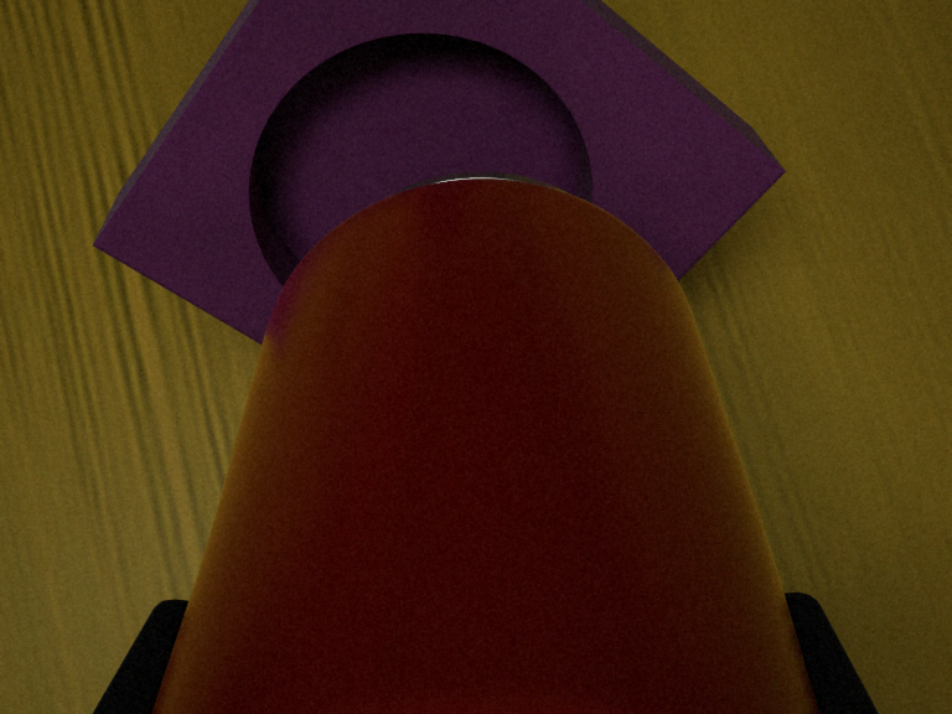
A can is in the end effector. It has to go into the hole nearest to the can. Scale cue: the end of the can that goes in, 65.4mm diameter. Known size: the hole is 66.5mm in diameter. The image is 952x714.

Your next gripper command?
Tilt the can's tail end 4° to the right, pivoting on its leading end. Shift the can 8.0 mm to the left and 2.5 mm toward the viewer. Then push it straight in.
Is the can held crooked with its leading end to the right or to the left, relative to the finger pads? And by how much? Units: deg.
2° left
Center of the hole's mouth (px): (422, 204)
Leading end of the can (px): (480, 321)
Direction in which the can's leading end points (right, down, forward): [0.00, -0.54, 0.84]
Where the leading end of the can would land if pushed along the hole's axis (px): (464, 211)
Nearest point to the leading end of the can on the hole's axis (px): (430, 313)
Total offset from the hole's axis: 8.3 mm
